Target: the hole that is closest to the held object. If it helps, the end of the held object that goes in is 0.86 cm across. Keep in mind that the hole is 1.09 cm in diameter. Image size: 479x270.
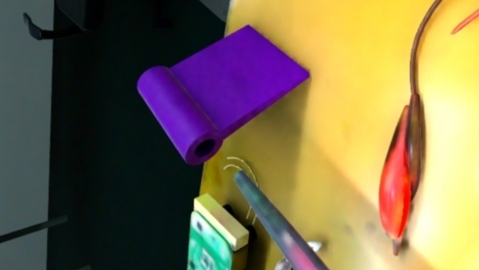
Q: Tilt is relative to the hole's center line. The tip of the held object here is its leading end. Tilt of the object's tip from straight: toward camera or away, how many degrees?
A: Toward, 7°

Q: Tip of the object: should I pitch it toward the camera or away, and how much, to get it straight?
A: Away, 7°

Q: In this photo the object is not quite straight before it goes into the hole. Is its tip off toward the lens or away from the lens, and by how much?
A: Toward the lens, 7°

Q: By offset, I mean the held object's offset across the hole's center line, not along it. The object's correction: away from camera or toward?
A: Away from the camera.

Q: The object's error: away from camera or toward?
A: Toward the camera.

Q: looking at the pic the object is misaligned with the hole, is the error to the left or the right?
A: to the right

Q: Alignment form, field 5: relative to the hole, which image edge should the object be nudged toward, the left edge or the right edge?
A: Left edge
